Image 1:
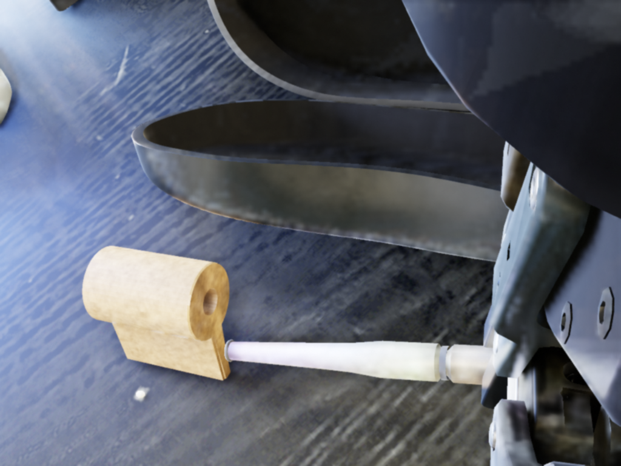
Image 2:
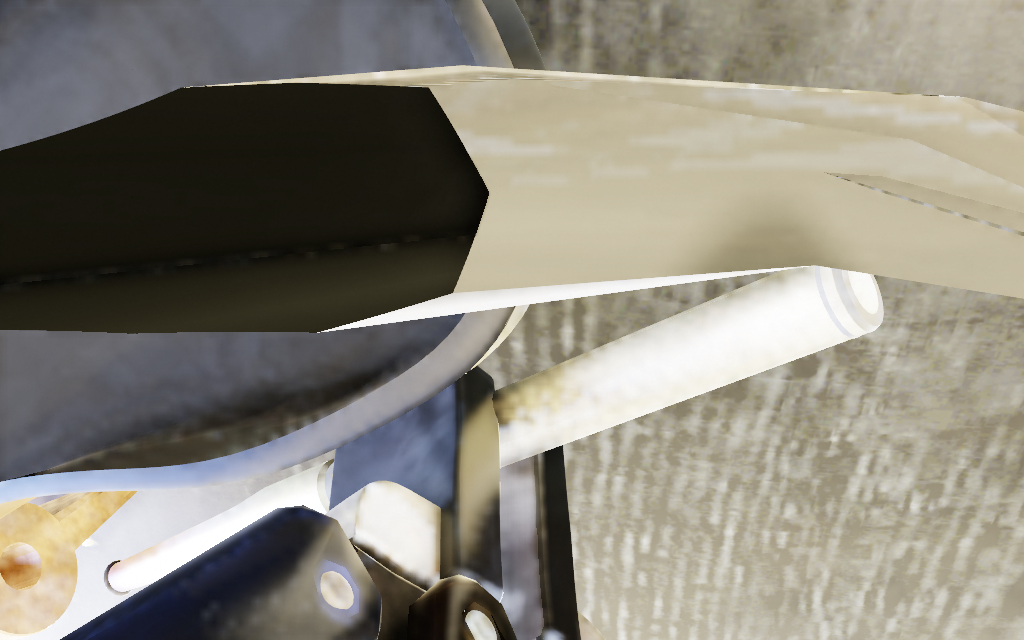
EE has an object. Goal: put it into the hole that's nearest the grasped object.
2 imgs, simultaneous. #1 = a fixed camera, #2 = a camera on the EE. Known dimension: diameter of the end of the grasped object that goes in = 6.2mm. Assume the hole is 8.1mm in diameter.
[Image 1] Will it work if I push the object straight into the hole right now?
Not yet. Tilt the object's rear end 7° toward the bottom of the picture, pivoting on its leading end. Shift the object 12.3 mm toward the top of the picture and 1.6 mm away from the viewer. Then slide it straight in.
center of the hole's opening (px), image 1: (210, 302)
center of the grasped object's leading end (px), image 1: (229, 350)
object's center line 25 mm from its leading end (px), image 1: (312, 355)
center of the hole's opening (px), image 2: (20, 566)
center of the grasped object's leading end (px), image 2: (118, 578)
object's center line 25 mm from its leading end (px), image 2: (204, 545)
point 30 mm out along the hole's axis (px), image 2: (139, 524)
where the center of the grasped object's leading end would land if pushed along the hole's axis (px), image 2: (81, 590)
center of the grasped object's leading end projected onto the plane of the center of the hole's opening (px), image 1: (198, 344)
